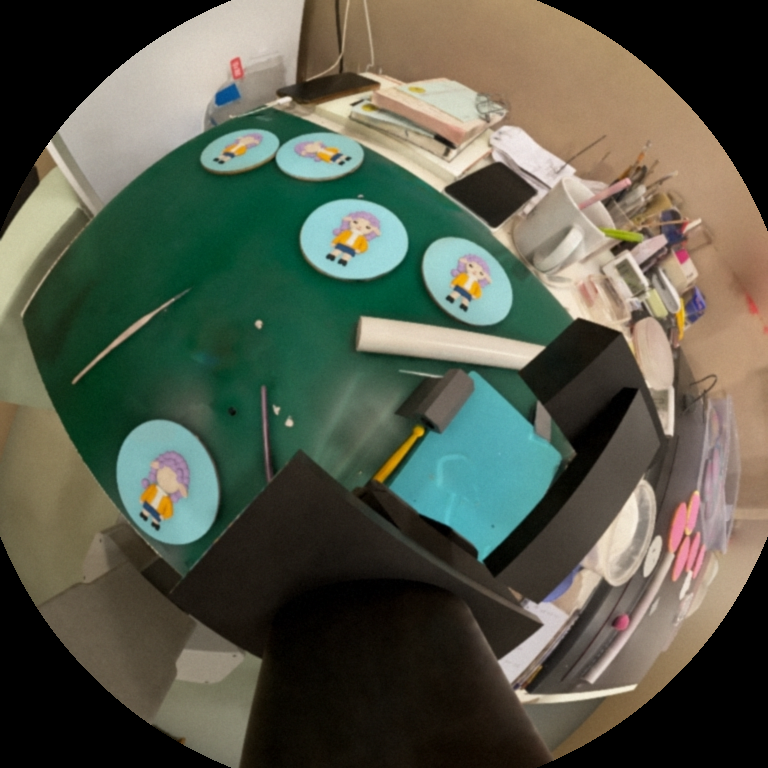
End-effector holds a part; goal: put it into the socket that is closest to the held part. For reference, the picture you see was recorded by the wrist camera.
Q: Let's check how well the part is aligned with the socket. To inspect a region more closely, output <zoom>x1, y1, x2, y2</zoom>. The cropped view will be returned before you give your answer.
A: <zoom>370, 370, 470, 470</zoom>
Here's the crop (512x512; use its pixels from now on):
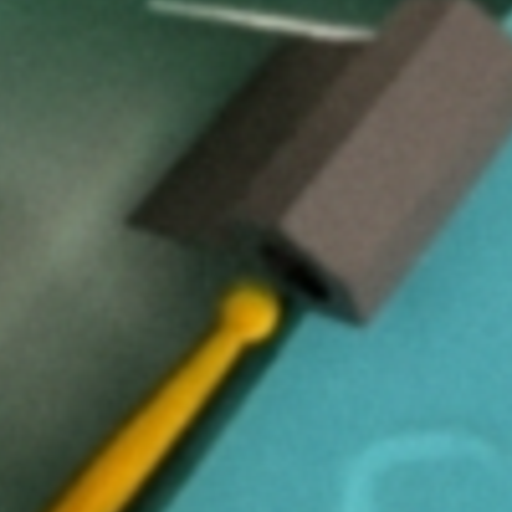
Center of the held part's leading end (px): [265, 286]
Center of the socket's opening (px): [295, 272]
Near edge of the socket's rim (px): [303, 262]
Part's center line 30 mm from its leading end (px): [102, 483]
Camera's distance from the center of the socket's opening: 17.8 cm
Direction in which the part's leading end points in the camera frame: [0.64, -0.72, 0.27]
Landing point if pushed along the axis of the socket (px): [290, 255]
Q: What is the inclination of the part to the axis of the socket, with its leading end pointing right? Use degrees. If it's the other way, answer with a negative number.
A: 0
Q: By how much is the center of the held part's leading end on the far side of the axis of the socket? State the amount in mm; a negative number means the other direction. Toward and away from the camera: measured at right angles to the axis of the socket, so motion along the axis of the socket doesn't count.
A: -4
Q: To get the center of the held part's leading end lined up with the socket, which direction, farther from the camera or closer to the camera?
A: Farther
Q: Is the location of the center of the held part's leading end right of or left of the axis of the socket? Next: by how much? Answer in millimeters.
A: Left, 2 mm
